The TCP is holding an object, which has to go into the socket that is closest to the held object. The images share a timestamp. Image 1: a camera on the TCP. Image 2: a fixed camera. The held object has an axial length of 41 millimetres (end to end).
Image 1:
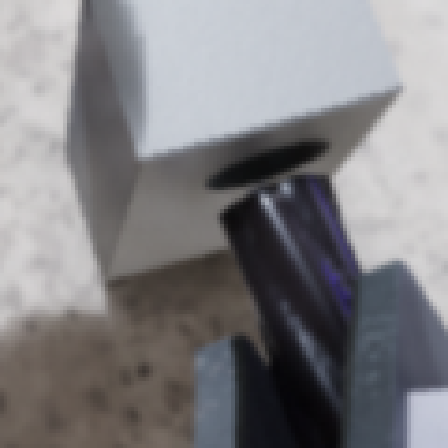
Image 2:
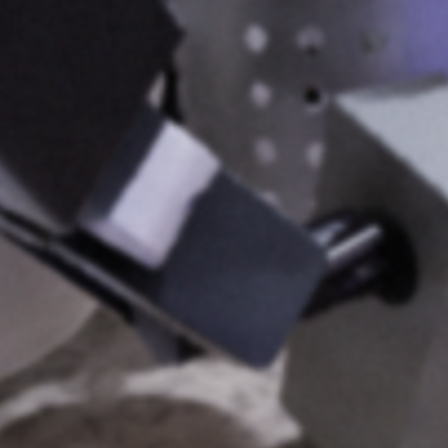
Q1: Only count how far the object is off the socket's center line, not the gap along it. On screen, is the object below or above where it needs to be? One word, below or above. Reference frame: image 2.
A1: above

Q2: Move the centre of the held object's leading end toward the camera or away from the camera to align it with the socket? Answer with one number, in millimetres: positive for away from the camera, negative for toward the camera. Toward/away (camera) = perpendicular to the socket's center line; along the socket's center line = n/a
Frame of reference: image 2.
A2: 0.6

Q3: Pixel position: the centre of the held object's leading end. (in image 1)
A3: (272, 192)

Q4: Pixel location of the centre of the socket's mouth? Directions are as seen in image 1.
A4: (268, 166)

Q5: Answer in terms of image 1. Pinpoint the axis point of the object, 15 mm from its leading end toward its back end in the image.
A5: (307, 291)

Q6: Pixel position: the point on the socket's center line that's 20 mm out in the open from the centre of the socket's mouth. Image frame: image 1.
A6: (313, 296)

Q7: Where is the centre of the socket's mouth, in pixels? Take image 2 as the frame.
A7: (383, 256)

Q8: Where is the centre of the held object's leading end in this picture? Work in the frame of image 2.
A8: (361, 250)

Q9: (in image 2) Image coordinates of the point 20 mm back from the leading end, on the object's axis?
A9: (263, 283)

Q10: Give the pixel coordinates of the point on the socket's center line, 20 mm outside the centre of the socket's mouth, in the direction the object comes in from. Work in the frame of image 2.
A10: (288, 289)

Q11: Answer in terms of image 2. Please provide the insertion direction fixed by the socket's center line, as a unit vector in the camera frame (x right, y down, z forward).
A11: [0.84, -0.32, 0.44]

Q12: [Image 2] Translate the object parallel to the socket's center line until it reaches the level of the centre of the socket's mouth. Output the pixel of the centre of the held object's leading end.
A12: (381, 244)

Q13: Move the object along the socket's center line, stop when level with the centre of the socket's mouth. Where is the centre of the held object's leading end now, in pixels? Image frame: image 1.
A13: (263, 164)

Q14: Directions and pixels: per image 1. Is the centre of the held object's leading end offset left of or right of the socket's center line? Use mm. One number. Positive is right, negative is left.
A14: -0.6
